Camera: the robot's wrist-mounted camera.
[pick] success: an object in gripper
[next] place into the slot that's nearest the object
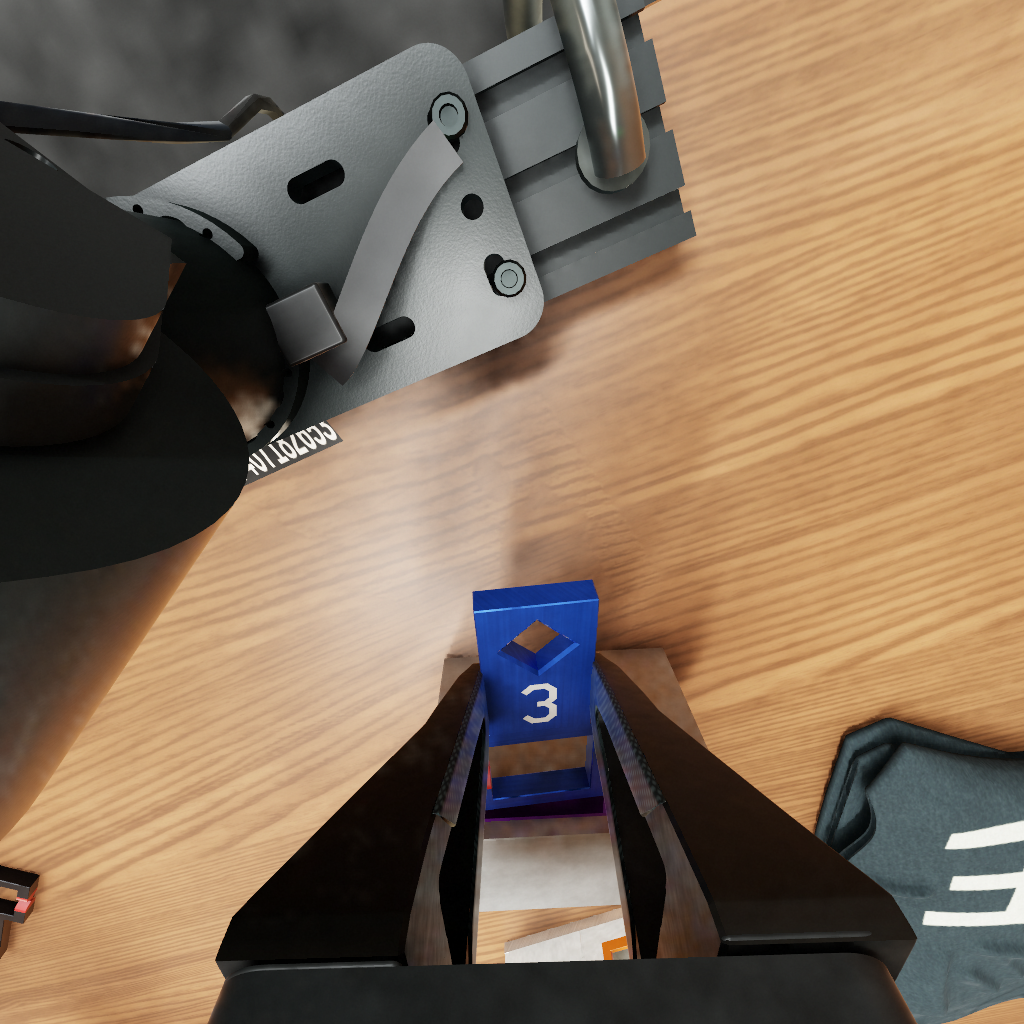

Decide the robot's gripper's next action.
Swing the object's back end 10° to the far side, pivoting on its leading end. Turn it 4° clockwise, as seen from its back end. Shift the object 0.5 mm to the near side. Then slide it straight in.
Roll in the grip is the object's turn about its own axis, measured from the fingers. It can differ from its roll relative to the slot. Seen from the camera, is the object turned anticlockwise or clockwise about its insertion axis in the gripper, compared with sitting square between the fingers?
Anticlockwise
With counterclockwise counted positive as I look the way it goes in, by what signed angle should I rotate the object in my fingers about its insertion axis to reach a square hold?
-5°
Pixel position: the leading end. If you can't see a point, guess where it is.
[540, 792]
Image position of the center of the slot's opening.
[539, 804]
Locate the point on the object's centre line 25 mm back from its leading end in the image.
[539, 748]
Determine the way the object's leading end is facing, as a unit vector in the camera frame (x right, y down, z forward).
[0.05, 0.83, 0.56]
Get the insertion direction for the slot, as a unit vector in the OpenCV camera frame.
[0.04, 0.91, 0.42]
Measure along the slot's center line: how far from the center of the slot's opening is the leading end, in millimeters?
4.9 mm
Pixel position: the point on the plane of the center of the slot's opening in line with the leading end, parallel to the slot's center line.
[540, 802]
